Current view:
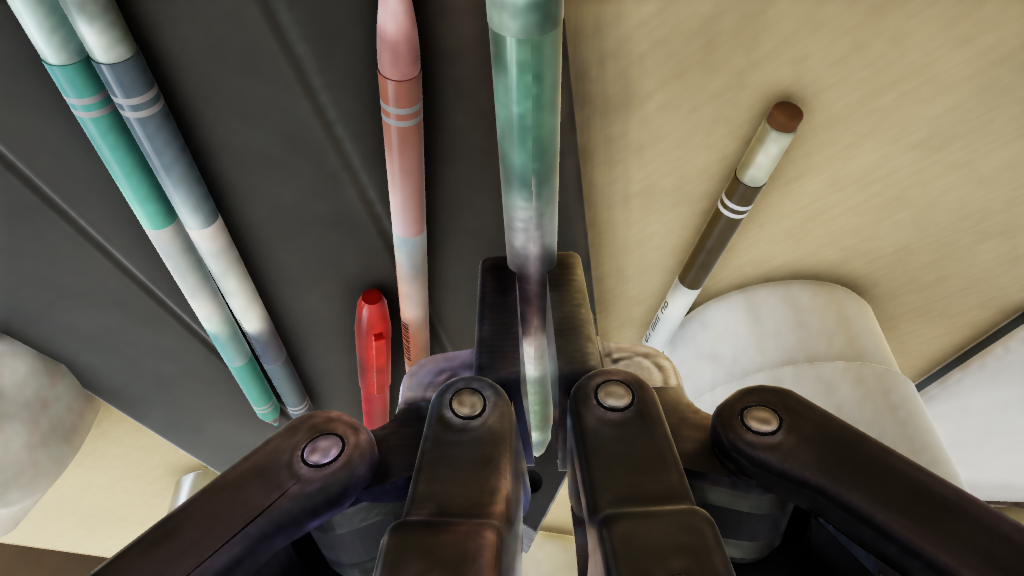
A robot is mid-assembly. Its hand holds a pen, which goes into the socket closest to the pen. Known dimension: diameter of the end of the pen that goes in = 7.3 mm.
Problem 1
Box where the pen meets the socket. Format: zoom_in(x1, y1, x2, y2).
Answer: zoom_in(480, 420, 580, 520)
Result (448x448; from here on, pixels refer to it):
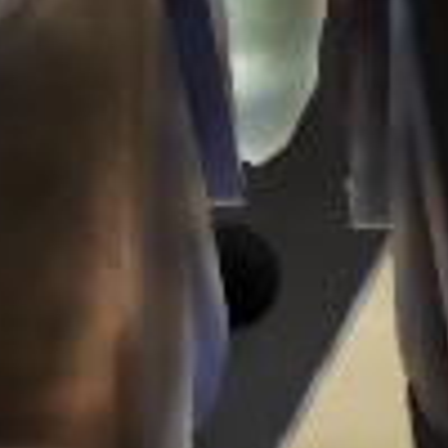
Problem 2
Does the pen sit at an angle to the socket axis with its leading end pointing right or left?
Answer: right
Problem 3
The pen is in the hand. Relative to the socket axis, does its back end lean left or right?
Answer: left
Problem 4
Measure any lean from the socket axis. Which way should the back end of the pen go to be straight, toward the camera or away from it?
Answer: Away from the camera, by 3°.
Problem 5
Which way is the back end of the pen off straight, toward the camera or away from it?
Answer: Toward the camera, by 3°.
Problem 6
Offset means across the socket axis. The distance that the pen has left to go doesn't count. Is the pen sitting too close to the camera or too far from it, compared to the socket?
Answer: Too far
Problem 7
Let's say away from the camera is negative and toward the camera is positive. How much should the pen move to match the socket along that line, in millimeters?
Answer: +2.6 mm
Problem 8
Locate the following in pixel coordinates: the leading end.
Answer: x=255, y=154
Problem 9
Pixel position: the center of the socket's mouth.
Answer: x=228, y=274
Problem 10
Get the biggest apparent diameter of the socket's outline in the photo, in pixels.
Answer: 108 px
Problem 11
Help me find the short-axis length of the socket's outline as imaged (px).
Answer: 103 px
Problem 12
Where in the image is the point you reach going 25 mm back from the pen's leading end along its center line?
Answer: x=251, y=11
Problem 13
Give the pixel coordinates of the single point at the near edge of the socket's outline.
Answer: x=212, y=325
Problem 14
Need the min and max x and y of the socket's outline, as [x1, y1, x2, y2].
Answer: [175, 222, 280, 327]
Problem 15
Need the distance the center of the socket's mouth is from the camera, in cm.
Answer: 22.0 cm
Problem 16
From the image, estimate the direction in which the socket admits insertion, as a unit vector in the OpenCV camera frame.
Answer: [-0.08, 0.59, 0.80]
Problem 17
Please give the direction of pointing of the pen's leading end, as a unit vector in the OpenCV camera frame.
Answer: [0.04, 0.59, 0.81]
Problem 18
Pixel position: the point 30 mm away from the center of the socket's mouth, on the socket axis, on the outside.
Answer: x=275, y=123
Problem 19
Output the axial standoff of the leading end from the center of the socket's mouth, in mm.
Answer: 17.4 mm
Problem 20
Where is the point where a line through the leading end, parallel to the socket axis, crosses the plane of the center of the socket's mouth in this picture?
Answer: x=229, y=239
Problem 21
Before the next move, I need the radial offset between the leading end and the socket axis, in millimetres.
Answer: 2.7 mm
